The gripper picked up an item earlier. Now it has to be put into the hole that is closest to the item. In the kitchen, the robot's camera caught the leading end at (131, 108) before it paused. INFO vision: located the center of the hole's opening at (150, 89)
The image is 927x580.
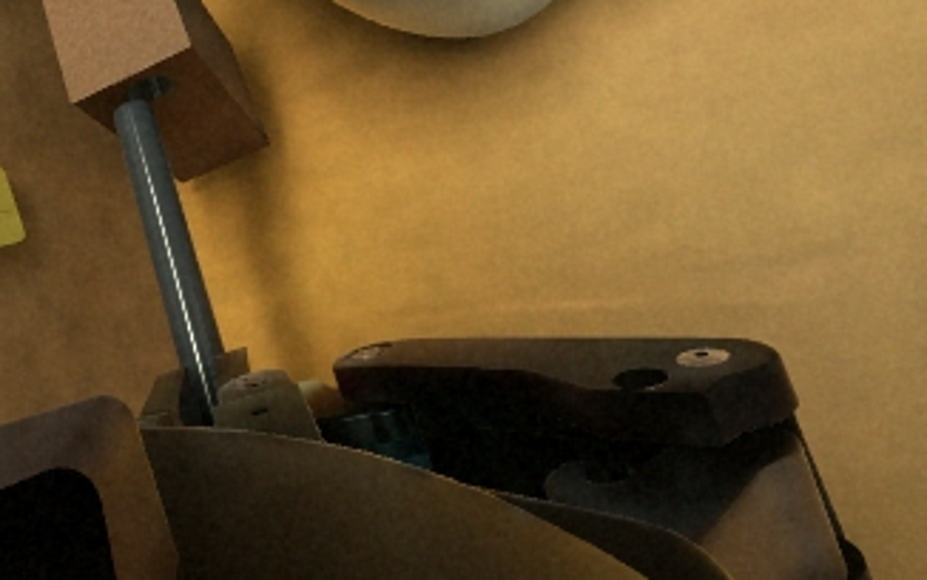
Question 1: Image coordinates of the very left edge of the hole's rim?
(129, 96)
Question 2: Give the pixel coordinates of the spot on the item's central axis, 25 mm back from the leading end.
(154, 188)
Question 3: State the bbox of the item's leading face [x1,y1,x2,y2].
[112, 97, 150, 119]
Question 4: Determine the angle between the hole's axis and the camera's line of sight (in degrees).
61.1
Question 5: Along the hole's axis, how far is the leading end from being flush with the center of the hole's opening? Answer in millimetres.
3 mm
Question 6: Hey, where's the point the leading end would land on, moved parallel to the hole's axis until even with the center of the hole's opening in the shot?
(129, 100)
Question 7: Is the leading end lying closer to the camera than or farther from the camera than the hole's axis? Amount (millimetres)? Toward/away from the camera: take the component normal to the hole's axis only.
2 mm farther
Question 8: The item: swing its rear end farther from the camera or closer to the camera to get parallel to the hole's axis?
Farther
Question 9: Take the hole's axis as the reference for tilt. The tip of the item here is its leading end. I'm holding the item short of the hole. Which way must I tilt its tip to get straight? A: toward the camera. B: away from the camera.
A
